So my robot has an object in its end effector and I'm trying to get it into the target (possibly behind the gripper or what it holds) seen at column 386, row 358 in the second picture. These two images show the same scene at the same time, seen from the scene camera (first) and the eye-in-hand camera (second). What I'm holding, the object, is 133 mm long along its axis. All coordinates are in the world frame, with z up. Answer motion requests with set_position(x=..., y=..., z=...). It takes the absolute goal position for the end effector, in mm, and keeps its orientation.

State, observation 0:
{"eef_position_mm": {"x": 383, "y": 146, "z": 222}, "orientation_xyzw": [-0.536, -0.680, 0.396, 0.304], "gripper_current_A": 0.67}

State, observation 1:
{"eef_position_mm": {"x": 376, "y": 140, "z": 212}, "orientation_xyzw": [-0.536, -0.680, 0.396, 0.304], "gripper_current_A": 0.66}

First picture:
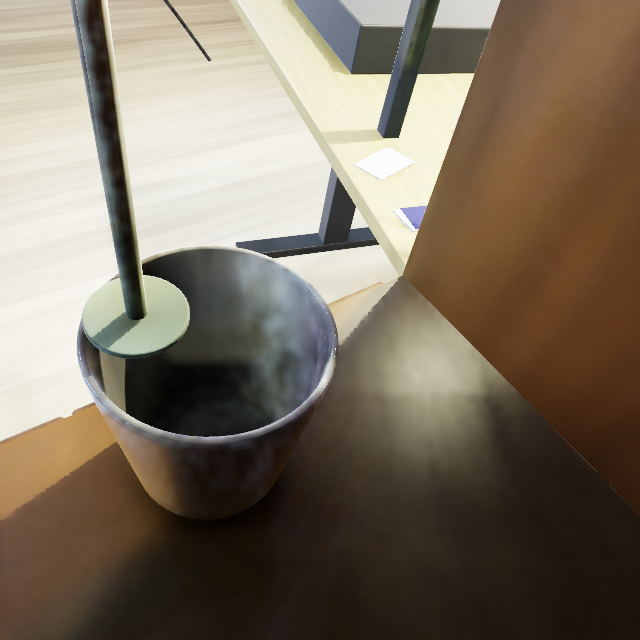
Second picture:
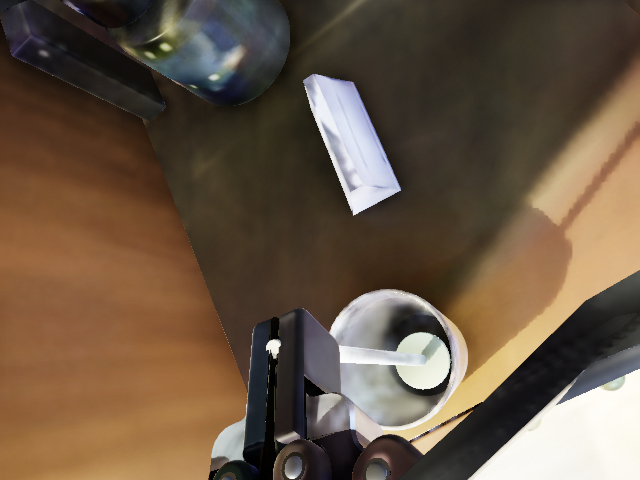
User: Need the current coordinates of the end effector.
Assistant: {"x": 376, "y": 140, "z": 212}
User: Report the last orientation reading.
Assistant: [-0.536, -0.680, 0.396, 0.304]
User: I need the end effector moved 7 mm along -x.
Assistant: set_position(x=369, y=140, z=212)
